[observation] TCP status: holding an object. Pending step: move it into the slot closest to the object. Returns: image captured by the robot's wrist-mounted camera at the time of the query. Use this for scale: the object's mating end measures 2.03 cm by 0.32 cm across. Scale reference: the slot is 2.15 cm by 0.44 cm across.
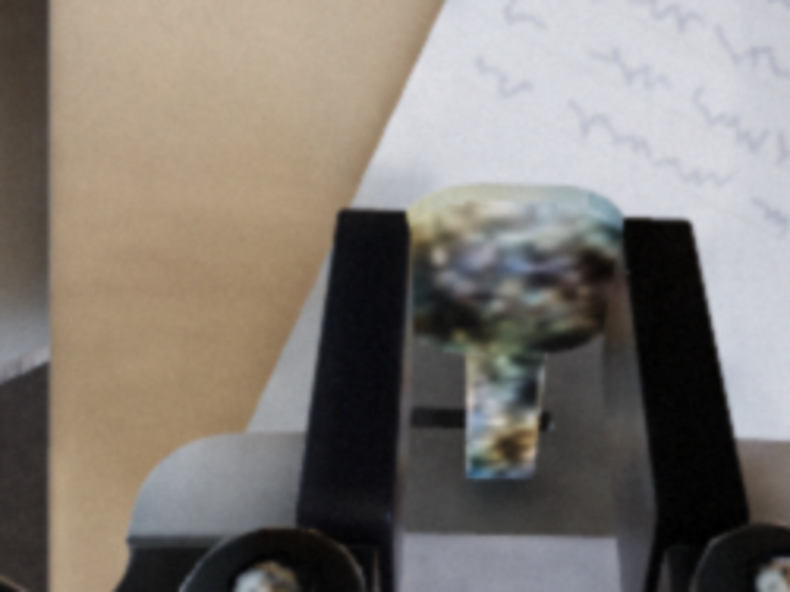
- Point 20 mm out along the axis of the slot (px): (480, 294)
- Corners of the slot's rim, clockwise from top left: (394, 406), (551, 411), (552, 431), (392, 426)

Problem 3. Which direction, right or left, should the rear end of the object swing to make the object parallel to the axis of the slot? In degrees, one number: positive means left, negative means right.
0
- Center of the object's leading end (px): (499, 467)

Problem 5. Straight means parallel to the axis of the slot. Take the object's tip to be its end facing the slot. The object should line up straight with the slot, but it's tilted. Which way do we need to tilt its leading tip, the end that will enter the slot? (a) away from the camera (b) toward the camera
b

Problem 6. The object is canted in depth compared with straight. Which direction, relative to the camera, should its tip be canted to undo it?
Toward the camera
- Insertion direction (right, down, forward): [-0.09, 0.86, 0.51]
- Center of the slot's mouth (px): (473, 418)

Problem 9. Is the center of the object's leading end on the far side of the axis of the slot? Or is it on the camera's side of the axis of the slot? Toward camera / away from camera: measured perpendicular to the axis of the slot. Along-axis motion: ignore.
Camera's side

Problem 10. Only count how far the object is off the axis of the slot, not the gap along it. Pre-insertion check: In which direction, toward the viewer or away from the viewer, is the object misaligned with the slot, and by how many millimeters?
Toward the viewer, 11.3 mm
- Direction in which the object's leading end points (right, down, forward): [-0.08, 0.60, 0.80]
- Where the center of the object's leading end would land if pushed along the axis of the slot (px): (498, 474)
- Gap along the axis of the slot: 1.2 mm
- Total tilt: 22°
